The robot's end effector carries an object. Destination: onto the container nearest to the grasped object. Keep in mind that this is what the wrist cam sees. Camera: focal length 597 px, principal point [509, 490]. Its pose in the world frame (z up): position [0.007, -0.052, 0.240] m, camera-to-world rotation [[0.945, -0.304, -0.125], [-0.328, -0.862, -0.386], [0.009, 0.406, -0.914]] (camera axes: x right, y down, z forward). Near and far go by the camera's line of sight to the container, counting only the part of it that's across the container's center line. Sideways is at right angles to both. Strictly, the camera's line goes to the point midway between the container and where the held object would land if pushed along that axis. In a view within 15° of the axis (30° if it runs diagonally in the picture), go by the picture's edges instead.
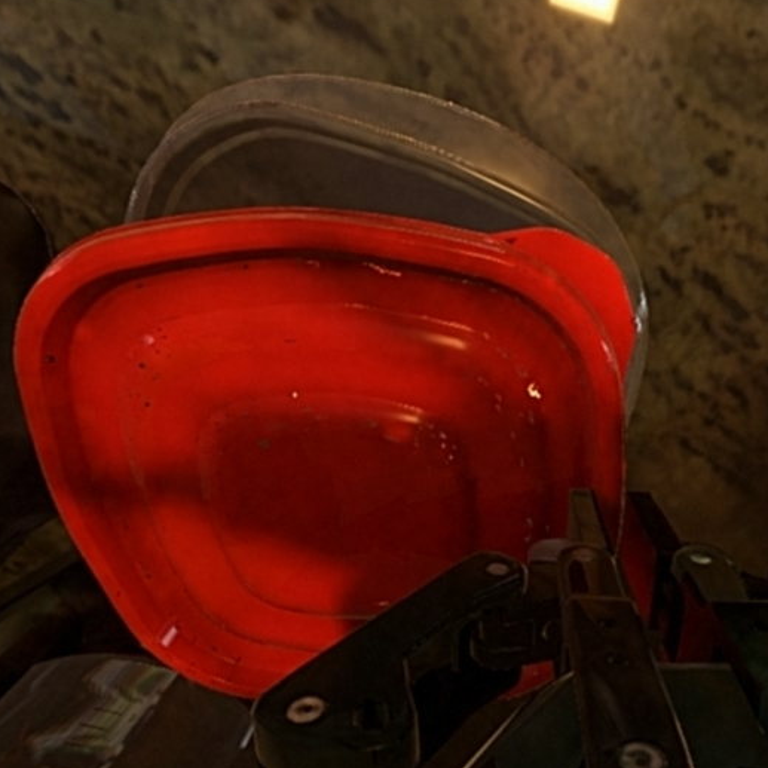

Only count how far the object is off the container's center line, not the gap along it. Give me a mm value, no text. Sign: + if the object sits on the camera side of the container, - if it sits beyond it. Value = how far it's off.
-16
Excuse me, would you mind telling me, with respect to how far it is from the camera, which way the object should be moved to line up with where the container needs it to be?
Nearer the camera
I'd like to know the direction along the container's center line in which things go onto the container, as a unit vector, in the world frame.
[0.00, 0.00, -1.00]
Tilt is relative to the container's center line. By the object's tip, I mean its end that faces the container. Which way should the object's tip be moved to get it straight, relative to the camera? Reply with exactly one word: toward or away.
away
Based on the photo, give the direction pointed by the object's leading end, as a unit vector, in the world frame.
[0.06, 0.12, -0.99]
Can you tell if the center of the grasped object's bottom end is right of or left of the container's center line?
right
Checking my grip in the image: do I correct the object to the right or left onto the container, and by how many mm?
Left, 10 mm
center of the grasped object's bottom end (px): [358, 501]
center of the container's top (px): [366, 418]
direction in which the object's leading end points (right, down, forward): [0.01, -0.53, 0.85]
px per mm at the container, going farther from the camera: 3.1
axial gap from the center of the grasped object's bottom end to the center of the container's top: 18 mm
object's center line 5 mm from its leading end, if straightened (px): [354, 509]
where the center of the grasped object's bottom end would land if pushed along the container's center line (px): [371, 476]
